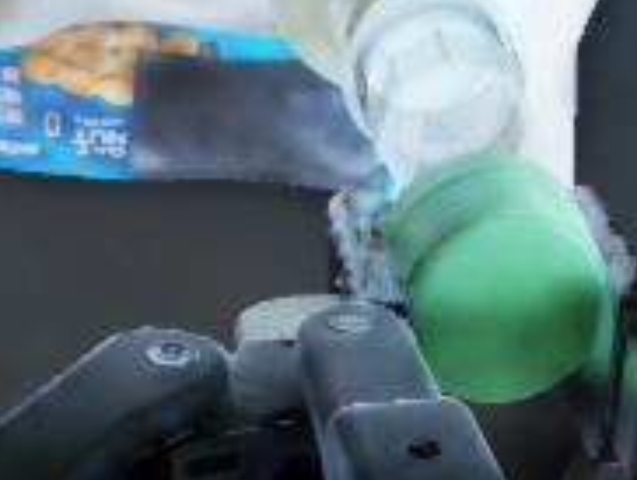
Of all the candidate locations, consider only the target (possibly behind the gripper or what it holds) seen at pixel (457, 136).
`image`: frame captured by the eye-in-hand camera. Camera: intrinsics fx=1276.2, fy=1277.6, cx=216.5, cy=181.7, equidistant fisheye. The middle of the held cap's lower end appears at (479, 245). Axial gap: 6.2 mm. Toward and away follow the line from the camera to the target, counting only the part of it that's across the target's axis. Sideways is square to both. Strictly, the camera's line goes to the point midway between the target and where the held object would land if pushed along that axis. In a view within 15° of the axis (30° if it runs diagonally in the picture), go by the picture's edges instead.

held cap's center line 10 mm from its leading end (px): (494, 283)
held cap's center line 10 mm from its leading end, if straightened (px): (492, 288)
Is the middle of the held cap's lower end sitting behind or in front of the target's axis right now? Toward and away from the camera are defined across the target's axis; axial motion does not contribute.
behind
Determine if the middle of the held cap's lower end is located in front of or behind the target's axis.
behind
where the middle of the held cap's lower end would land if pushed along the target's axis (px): (472, 221)
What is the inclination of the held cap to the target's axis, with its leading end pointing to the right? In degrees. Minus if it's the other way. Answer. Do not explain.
-2
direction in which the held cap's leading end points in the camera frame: [0.01, -0.40, 0.92]
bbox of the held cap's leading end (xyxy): [377, 150, 579, 335]
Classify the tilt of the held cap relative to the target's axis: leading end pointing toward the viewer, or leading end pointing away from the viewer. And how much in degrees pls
4° away
